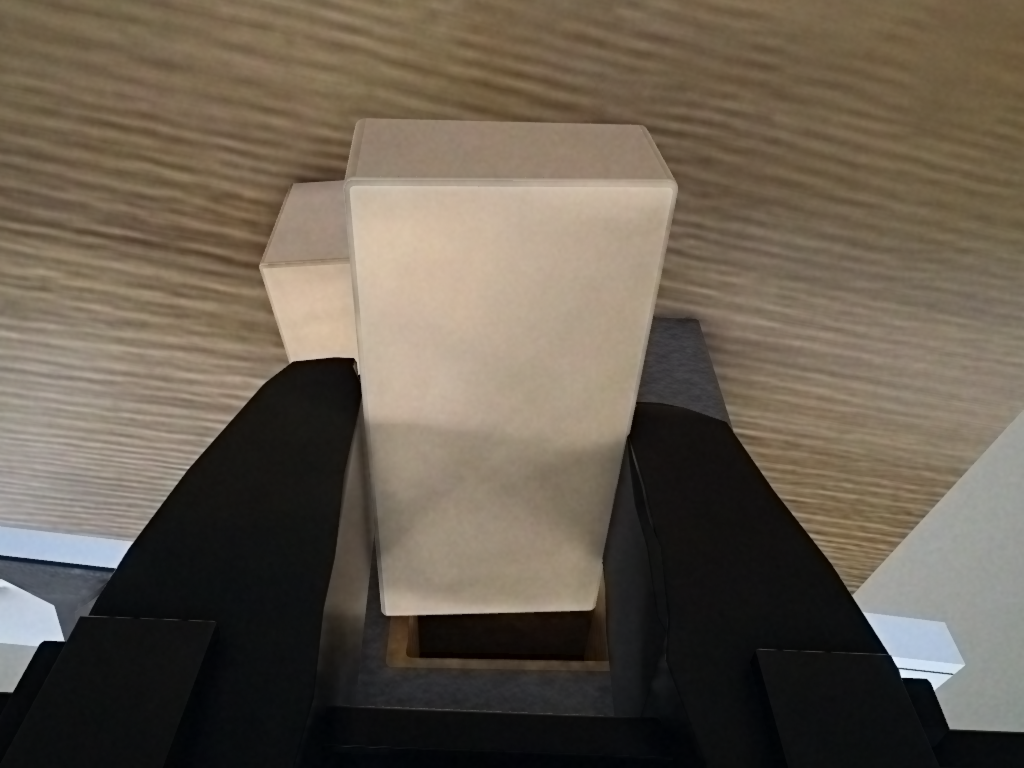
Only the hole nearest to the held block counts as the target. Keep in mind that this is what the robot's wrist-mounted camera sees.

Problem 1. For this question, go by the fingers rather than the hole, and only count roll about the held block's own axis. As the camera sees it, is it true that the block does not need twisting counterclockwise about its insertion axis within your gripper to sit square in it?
Yes

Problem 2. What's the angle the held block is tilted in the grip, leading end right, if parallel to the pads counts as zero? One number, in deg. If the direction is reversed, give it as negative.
0

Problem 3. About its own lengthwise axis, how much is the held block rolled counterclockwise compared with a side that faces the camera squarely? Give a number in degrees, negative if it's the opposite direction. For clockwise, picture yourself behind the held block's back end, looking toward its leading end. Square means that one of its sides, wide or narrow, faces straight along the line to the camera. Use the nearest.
6

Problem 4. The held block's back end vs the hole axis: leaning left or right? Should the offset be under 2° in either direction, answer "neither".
neither

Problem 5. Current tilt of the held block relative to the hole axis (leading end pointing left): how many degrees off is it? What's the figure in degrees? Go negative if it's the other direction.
0

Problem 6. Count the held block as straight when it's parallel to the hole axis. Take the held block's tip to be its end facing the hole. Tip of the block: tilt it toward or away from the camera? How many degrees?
Away, 3°

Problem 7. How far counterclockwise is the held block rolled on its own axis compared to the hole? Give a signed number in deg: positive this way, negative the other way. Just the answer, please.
5

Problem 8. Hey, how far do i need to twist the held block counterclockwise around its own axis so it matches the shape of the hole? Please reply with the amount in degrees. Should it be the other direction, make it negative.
-5

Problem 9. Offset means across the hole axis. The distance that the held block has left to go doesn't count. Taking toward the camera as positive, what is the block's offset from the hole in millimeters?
4.8 mm
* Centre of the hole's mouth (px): [509, 609]
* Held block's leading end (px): [486, 573]
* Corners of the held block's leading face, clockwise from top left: [384, 536], [579, 530], [596, 612], [380, 622]
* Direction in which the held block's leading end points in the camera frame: [-0.06, 0.78, 0.62]
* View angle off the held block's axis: 38°
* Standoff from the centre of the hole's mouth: 16.3 mm
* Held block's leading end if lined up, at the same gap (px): [514, 546]
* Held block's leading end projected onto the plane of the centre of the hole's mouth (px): [483, 635]
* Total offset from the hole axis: 6.1 mm
